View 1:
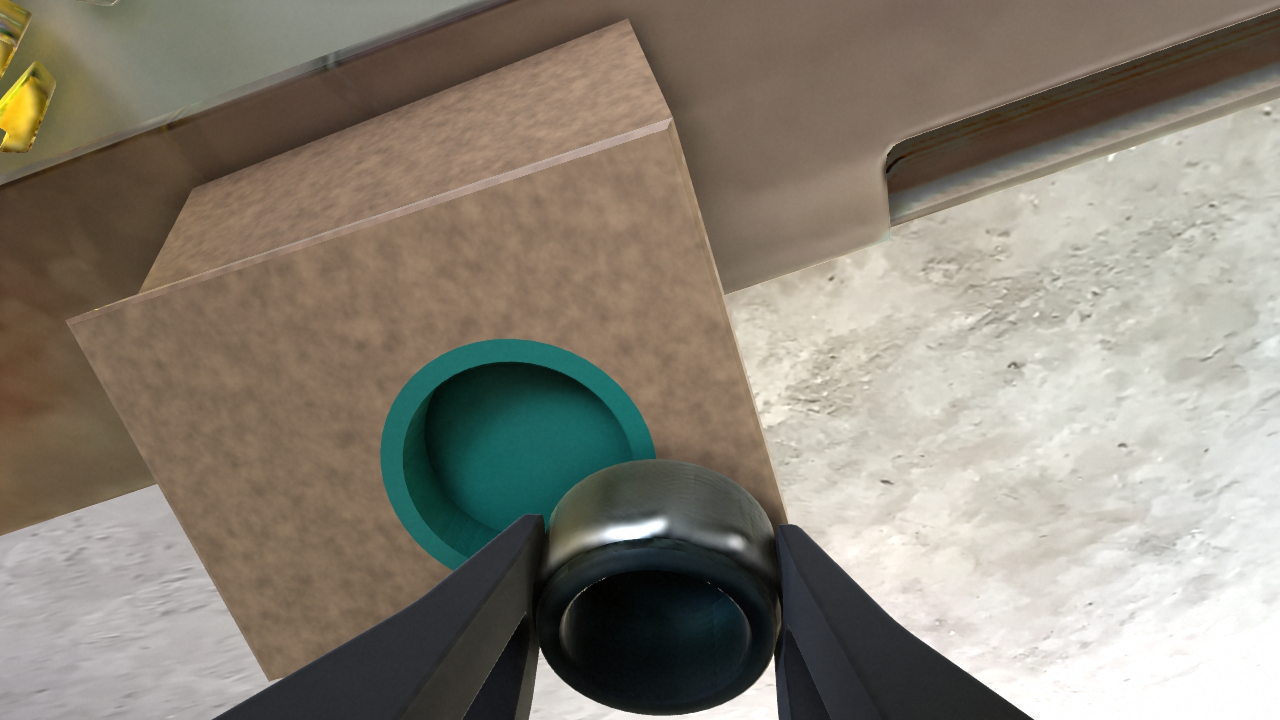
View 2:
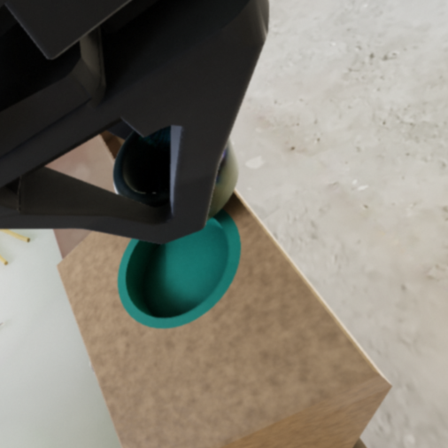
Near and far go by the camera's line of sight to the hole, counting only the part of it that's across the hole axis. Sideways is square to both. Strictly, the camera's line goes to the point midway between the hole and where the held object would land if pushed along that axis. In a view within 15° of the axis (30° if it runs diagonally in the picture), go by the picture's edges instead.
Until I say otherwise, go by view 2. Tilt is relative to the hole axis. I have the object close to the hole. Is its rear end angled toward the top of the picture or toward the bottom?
Top

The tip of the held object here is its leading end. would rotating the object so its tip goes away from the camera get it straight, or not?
no

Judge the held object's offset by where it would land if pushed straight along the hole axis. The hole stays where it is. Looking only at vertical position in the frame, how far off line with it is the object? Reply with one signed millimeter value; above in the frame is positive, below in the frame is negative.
+20 mm

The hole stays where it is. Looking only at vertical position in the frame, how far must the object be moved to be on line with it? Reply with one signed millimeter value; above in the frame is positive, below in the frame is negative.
-20 mm
